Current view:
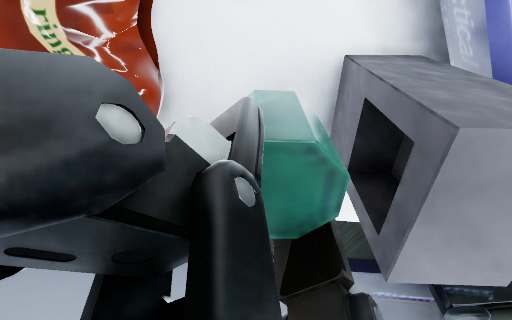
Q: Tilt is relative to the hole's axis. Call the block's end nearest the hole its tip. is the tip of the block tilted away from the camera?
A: yes

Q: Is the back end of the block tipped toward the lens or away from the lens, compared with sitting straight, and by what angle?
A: Toward the lens, 3°

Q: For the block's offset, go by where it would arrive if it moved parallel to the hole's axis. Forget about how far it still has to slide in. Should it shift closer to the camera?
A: No
